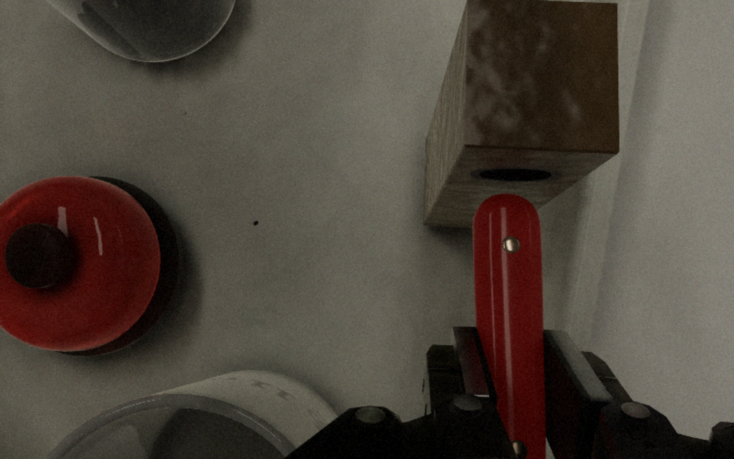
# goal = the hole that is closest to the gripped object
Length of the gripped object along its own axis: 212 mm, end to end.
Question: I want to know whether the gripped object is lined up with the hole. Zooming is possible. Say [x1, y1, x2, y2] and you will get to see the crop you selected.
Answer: [350, 130, 610, 390]
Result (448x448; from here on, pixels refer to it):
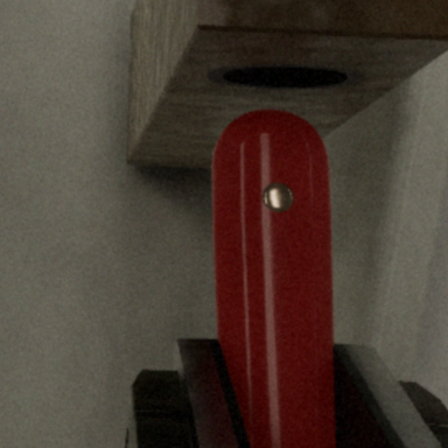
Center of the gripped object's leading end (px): (268,111)
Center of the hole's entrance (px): (284,77)
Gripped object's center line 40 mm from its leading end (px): (276,369)
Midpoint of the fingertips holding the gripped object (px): (265,407)
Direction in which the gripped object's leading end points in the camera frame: [0.04, -0.95, 0.31]
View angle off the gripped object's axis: 68.7°
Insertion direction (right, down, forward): [0.05, -0.99, 0.15]
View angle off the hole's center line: 76.2°
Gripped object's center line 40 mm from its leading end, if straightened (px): (264,371)
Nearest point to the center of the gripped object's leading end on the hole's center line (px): (284,107)
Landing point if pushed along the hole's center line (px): (268,82)

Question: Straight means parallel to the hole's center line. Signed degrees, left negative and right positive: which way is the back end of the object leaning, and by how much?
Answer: +2.4°

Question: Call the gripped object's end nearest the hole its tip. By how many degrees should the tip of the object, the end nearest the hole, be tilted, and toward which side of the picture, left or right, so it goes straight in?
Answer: 2.4° to the right

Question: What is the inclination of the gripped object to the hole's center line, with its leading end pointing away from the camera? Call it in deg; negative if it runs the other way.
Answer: 9.2

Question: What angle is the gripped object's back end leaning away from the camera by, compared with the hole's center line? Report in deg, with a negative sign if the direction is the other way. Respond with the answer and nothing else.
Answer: -9.2

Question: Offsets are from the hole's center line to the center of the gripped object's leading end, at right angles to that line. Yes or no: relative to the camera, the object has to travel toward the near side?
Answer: Yes
